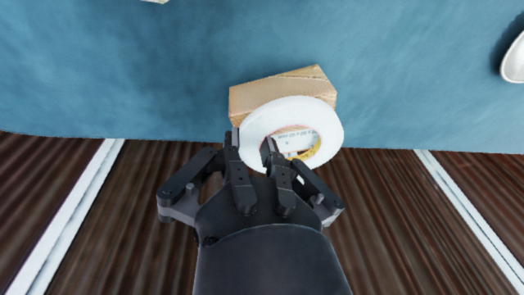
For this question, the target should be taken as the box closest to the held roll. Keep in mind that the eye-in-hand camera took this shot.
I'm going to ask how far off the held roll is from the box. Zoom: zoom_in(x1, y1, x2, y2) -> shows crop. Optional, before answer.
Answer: zoom_in(150, 40, 380, 270)
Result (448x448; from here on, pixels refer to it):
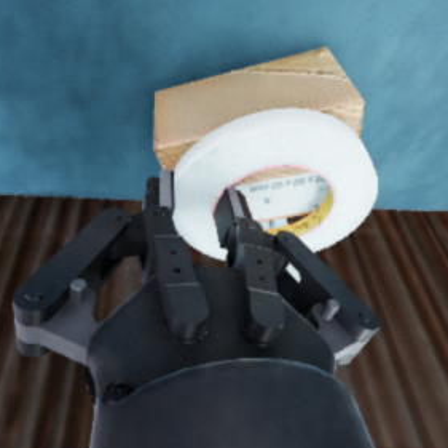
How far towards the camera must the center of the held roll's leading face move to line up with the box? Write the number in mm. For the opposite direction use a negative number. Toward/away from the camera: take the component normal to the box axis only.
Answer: +6
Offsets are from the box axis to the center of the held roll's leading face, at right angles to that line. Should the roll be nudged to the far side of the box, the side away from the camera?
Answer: No
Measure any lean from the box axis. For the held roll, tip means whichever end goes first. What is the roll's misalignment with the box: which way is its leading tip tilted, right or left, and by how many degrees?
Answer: Right, 2 degrees
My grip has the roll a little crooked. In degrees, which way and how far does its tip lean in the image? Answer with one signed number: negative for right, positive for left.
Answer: -2°
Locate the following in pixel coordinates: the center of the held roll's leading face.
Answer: (269,194)
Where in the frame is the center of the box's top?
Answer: (264,181)
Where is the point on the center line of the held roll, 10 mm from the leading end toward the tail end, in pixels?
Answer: (271,207)
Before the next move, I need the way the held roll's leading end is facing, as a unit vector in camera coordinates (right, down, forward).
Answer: [-0.04, -0.79, 0.61]
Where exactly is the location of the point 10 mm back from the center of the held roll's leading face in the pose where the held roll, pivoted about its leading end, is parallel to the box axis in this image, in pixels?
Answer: (271,207)
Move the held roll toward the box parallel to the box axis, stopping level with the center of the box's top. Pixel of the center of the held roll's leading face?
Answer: (267,187)
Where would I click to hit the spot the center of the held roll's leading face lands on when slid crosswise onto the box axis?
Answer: (265,188)
